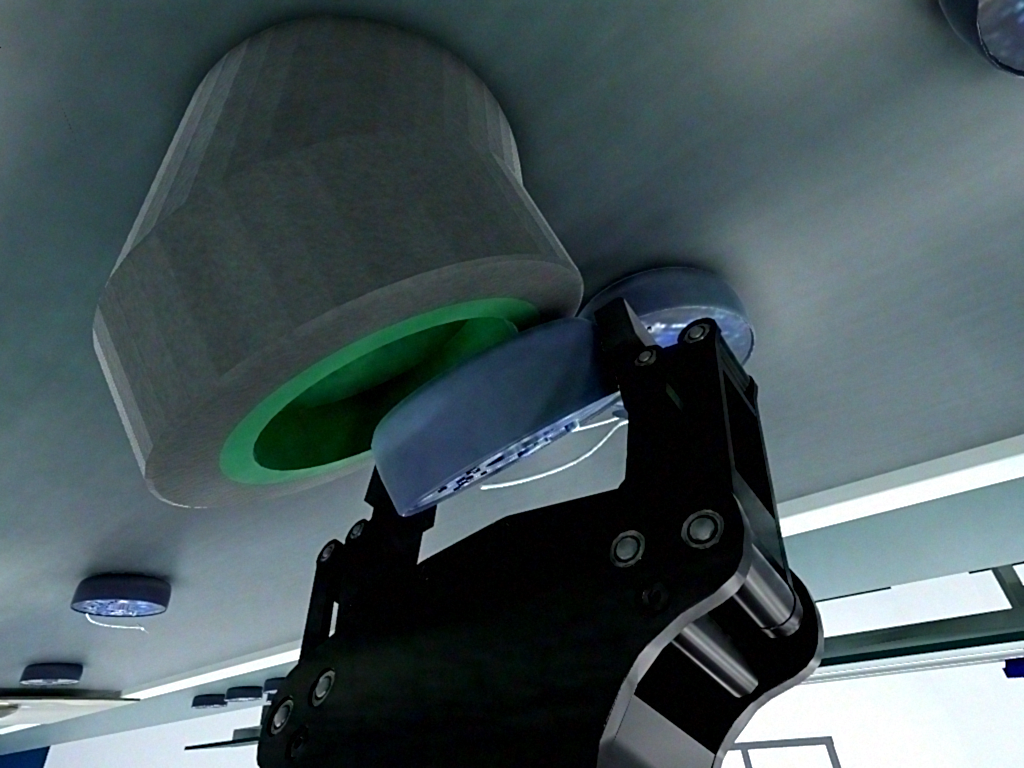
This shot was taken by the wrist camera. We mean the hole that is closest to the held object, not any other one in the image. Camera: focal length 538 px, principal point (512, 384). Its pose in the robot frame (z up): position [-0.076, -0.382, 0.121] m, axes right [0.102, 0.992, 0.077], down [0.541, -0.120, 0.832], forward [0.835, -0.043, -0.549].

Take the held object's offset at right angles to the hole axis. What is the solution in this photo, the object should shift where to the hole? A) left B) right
A
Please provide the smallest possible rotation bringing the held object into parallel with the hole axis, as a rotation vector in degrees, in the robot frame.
[0, -3, 1]
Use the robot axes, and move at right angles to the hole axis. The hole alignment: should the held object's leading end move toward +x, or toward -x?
-x
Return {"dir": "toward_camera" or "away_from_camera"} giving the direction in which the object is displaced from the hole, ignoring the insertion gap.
{"dir": "away_from_camera"}
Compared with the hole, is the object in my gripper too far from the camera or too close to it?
It's too far from the camera.
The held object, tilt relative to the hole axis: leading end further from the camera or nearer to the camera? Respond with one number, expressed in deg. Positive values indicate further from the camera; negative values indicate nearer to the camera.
-3
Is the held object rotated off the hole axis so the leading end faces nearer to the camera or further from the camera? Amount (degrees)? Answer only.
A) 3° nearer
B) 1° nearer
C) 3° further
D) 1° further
A
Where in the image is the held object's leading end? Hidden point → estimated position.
(483, 381)
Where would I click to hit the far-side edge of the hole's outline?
(421, 425)
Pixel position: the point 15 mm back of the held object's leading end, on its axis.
(511, 433)
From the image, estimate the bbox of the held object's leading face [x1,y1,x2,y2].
[369, 313, 587, 440]
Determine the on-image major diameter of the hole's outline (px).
292 px
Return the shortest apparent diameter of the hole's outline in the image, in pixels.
89 px
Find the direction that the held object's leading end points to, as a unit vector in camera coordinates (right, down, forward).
[-0.48, -0.86, 0.18]
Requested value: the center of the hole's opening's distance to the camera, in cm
13.3 cm
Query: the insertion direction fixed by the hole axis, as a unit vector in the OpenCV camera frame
[-0.49, -0.84, 0.23]
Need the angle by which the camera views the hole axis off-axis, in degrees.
72°
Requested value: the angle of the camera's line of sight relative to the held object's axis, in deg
78°
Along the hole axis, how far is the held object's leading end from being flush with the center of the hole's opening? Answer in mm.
4.8 mm
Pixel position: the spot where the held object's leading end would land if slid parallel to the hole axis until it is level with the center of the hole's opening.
(473, 365)
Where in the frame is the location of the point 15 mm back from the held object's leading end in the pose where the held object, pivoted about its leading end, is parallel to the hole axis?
(512, 432)
